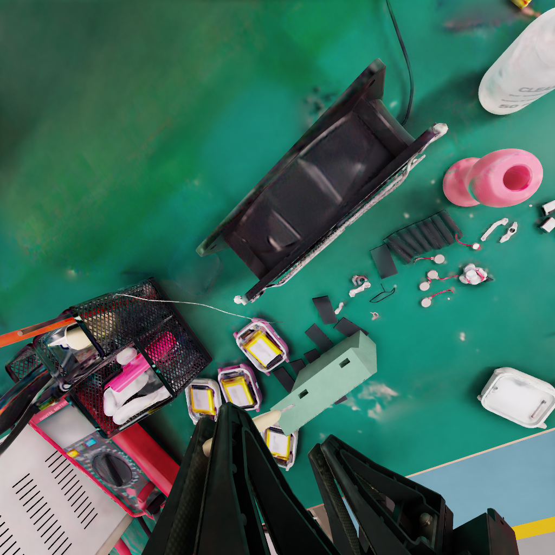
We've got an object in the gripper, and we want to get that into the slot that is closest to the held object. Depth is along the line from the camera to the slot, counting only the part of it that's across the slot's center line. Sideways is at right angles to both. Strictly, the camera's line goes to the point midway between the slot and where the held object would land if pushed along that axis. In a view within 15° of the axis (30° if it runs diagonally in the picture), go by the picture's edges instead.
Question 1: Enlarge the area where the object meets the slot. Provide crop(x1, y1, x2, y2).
crop(250, 360, 350, 460)
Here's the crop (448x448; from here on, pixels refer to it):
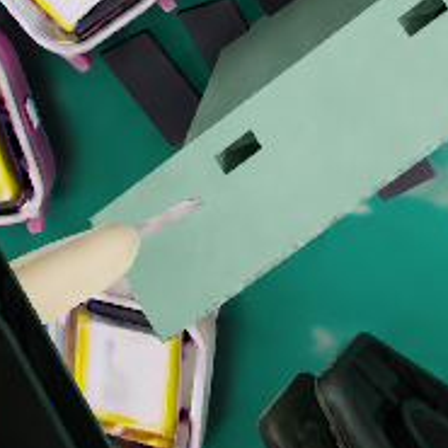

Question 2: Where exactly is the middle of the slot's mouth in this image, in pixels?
[238, 152]

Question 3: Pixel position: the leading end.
[196, 201]

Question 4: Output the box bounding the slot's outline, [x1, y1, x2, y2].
[213, 129, 262, 175]

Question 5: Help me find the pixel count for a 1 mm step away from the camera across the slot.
6.3

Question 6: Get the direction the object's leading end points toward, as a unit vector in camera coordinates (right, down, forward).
[0.35, 0.19, 0.91]

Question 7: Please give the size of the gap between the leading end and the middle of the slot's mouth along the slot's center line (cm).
1.3

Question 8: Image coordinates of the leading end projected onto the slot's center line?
[210, 163]

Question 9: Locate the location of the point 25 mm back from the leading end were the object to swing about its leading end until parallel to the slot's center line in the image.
[130, 231]

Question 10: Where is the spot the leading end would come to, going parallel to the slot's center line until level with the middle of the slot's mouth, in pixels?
[224, 188]

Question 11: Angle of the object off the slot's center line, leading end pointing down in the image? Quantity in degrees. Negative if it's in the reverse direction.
-1

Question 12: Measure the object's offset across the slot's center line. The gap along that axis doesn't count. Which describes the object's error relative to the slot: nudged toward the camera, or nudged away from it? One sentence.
It's nudged away from the camera.

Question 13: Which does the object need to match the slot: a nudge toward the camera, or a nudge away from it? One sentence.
It needs a nudge toward the camera.

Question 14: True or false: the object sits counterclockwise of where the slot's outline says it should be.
False.
